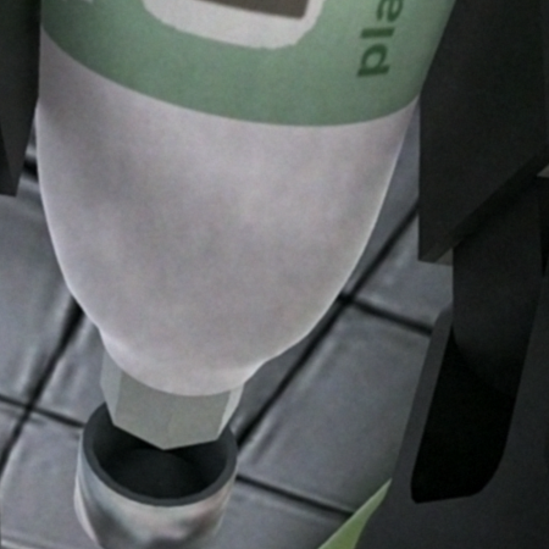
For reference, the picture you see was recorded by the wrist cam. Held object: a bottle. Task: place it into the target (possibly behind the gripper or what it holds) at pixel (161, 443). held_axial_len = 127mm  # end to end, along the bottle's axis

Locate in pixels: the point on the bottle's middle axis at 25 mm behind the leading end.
[196, 259]

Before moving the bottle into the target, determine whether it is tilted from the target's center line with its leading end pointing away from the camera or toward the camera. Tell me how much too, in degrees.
4° away

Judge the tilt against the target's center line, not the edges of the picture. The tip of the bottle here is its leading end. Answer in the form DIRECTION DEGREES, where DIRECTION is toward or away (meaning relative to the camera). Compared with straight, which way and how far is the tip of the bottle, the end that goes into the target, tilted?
away 4

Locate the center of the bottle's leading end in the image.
[169, 394]

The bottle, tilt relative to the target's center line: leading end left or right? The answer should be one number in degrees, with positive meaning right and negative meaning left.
-1

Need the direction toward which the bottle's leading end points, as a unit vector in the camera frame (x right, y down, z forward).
[-0.17, 0.74, 0.65]

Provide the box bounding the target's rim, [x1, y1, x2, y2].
[92, 395, 228, 499]

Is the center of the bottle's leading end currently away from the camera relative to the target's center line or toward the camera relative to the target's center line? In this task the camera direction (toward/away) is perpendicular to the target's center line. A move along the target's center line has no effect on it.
Toward

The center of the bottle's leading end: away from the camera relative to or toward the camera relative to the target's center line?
Toward

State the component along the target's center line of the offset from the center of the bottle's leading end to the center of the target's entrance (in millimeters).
13

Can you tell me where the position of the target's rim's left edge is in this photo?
[93, 432]

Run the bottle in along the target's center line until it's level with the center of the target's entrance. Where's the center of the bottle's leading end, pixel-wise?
[159, 453]
